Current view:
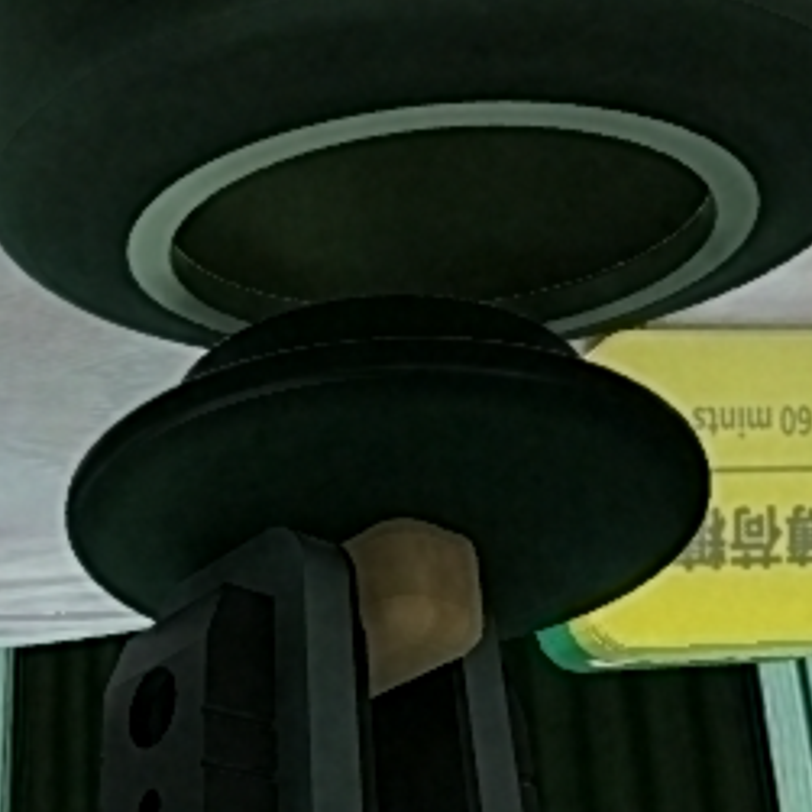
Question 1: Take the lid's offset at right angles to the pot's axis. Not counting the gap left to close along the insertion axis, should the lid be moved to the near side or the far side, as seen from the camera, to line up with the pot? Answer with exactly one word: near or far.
near
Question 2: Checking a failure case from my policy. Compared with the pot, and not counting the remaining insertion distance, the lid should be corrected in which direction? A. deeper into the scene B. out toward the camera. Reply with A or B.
B
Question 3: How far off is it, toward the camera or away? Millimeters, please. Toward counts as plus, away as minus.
-14.1 mm
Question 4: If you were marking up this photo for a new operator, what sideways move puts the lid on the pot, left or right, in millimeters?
Right, 7.0 mm
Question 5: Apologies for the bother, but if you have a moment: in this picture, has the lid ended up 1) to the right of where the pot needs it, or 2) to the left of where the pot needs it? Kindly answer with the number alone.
2
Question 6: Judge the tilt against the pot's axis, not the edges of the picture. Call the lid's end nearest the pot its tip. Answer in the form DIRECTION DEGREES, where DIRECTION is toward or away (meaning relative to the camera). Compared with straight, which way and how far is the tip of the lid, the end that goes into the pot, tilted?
away 15
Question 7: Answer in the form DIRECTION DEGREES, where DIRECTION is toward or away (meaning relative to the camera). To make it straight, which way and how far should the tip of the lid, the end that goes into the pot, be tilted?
toward 15
